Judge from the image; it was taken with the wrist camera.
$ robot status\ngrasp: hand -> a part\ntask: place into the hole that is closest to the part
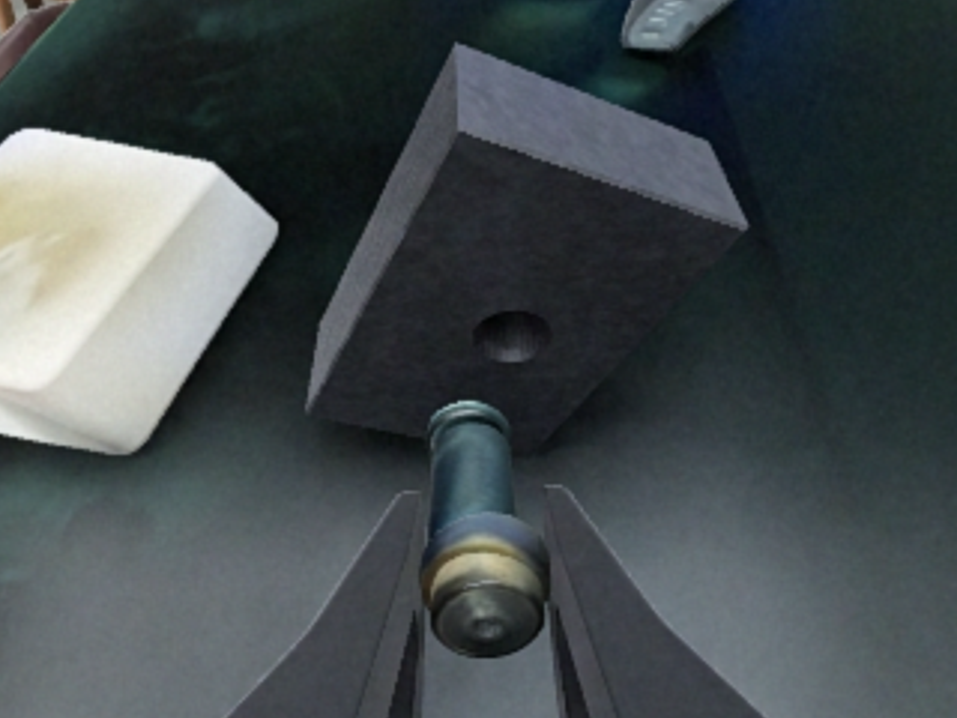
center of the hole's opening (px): (512, 337)
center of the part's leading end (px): (468, 432)
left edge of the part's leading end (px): (426, 435)
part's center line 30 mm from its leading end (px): (472, 594)
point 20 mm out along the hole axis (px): (521, 427)
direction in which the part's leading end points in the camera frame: [-0.04, -0.42, 0.91]
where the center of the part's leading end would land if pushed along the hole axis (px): (465, 330)
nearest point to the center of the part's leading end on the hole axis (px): (522, 439)
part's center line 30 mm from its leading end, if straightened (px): (474, 626)
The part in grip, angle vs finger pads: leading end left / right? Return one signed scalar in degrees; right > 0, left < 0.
-1
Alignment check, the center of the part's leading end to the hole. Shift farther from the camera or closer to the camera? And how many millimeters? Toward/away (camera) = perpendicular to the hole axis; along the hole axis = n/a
farther, 3.3 mm
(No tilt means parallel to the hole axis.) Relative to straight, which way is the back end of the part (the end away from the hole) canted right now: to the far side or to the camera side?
Camera side
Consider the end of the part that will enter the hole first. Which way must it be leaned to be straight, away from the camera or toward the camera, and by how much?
Toward the camera, 16°
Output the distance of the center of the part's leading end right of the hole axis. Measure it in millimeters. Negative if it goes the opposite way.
-9.2
